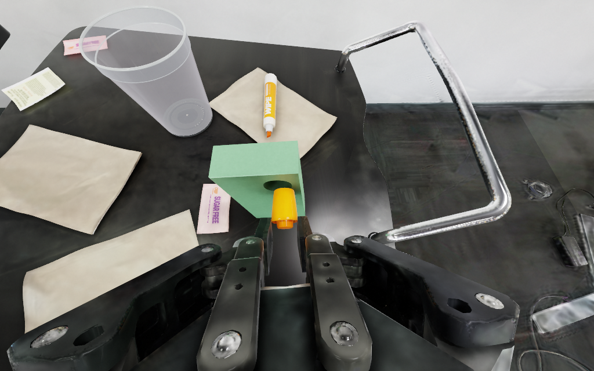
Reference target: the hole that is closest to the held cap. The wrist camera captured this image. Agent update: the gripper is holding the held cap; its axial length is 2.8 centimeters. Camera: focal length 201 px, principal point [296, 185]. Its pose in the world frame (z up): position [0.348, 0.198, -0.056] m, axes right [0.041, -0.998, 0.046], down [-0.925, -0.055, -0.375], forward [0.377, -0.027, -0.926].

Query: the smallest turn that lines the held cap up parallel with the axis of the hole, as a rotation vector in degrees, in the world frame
[0, 1, -1]
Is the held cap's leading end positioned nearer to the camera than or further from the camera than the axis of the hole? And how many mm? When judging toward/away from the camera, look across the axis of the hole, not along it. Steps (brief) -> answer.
Leading end at [284, 190], hole at [277, 186]
Gap along the axis ≈ 2.2 mm
Pushed straight in, it lands at [284, 188]
Its miss has a component of 1.9 px further from the camera
Scale that way ≈ 0.5 px/mm
Offset = 1.9 / 0.5 = 3.8 mm
Final answer: Further, 3.8 mm
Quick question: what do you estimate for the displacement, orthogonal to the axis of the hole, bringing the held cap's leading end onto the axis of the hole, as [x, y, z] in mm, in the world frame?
[-0.3, 4.5, 4.0]
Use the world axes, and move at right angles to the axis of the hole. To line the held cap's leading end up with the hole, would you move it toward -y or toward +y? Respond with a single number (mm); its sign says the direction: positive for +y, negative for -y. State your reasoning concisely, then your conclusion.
Move to the right ≈ -4.6 mm, along [0.06, -1.00, -0.03]
Move further from the camera ≈ -3.9 mm, along [0.00, 0.03, -1.00]
y: -4.6 × -1.0 + -3.9 × 0.03 = 4.5 mm
Final answer: 4.5
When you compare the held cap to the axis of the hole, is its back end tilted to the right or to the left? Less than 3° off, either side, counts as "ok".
ok
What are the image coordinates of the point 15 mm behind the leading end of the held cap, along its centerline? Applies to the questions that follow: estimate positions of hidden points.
[284, 210]
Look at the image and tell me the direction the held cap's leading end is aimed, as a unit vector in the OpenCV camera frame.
[-0.04, -0.93, 0.36]
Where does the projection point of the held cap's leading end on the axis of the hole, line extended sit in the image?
[277, 188]
